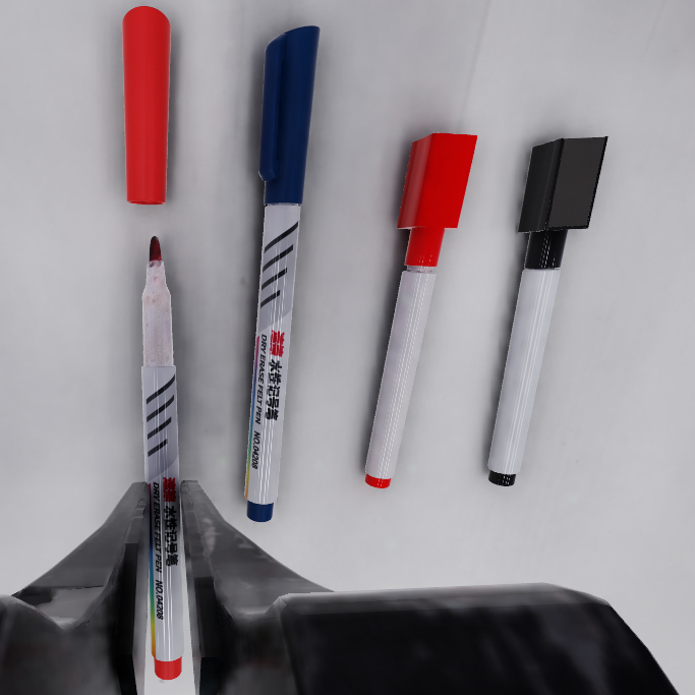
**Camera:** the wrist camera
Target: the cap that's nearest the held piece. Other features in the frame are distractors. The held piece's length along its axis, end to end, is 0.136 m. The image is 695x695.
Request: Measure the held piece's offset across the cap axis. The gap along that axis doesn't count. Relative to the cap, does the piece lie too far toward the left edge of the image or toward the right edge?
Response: It lies too far toward the right edge.

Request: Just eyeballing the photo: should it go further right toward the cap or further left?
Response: It should go further left.

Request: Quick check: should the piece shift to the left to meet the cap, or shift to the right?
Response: It should shift to the left.

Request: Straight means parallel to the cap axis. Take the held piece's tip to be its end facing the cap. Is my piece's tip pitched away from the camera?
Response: Yes.

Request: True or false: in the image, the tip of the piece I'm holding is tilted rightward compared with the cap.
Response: False

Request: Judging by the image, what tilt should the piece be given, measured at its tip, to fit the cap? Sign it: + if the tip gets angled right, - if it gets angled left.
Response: 2.2°

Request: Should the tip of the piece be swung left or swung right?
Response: It should be swung right.
